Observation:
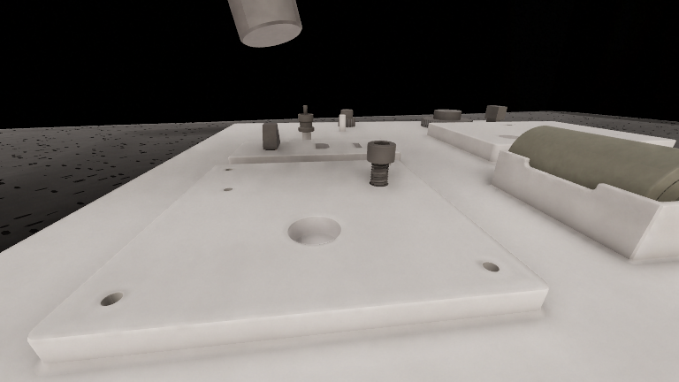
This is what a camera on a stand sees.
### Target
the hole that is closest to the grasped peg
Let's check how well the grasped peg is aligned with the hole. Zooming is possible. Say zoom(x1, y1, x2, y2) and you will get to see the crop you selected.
zoom(100, 0, 450, 350)
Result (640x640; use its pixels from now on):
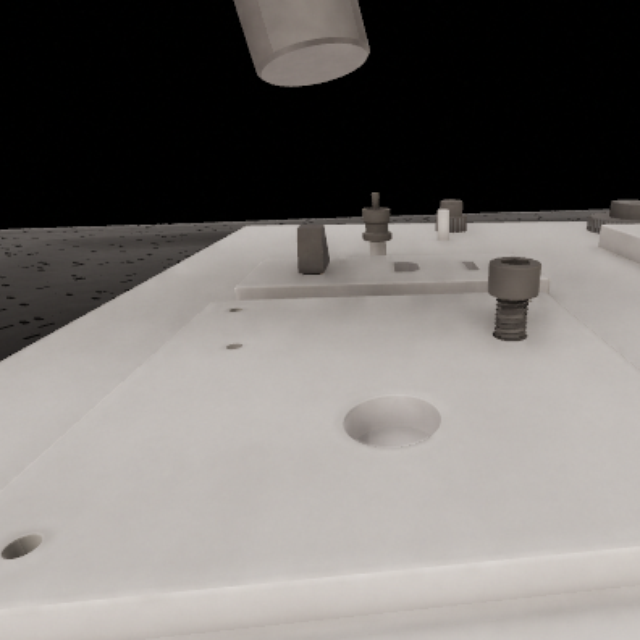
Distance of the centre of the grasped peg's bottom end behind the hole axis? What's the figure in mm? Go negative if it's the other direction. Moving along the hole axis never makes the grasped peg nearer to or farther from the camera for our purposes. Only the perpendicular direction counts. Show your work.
Leading end at (315, 66), hole at (392, 418)
Gap along the axis ≈ 54.8 mm
Pushed straight in, it lands at (345, 403)
Its miss has a component of 18.4 px away from the viewer
Scale that way ≈ 2.8 px/mm
Offset = 18.4 / 2.8 = 6.6 mm
Answer: 6.6
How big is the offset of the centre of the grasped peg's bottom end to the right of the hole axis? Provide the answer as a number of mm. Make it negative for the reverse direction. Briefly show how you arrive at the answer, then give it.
Leading end at (315, 66), hole at (392, 418)
Gap along the axis ≈ 54.8 mm
Pushed straight in, it lands at (345, 403)
Its miss has a component of 46.4 px to the left
Scale that way ≈ 5.5 px/mm
Offset = 46.4 / 5.5 = 8.4 mm
Answer: -8.4
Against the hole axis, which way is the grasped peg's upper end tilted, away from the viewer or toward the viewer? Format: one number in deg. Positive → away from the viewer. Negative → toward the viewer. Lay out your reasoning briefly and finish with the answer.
If it were straight, the grasped peg would be seen about 98° from end-on
It's seen about 107° from end-on
Its upper end leans 107 - 98 = 9° away from the viewer, so its leading end points toward the viewer
Answer: 9
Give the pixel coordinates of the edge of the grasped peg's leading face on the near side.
(307, 45)
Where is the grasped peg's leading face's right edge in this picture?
(370, 55)
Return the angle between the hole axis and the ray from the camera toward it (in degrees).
58
